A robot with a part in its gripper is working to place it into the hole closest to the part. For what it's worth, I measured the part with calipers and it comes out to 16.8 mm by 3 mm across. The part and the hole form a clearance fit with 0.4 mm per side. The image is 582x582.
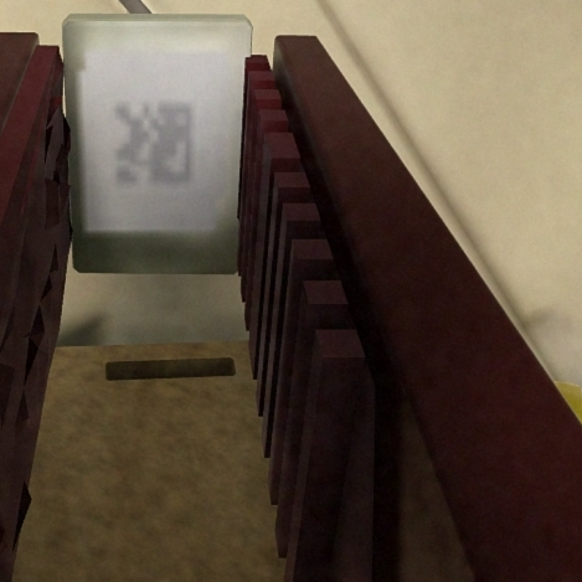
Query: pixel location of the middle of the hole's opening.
[170, 368]
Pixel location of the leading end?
[156, 269]
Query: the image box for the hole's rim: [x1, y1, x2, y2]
[105, 357, 236, 380]
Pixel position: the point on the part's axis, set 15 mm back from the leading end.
[157, 131]
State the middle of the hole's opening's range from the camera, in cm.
11.2 cm
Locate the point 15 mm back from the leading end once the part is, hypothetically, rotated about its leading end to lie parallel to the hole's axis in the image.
[156, 136]
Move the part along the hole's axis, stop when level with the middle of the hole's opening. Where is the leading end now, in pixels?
[156, 460]
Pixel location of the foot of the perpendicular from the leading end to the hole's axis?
[172, 193]
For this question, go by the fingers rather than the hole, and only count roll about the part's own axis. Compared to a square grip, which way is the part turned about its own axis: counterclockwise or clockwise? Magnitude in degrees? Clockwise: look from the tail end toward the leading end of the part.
1 degree counterclockwise
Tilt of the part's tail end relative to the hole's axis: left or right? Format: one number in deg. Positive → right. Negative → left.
0
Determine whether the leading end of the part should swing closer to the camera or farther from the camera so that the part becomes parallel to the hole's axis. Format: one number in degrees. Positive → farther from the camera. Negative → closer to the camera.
+4
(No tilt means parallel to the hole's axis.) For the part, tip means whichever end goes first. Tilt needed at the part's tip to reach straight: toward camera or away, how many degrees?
Away, 4°
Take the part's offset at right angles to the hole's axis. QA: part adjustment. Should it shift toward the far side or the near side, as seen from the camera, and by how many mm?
Far side, 15.8 mm
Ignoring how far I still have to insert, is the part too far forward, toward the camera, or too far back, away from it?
It's too far forward.
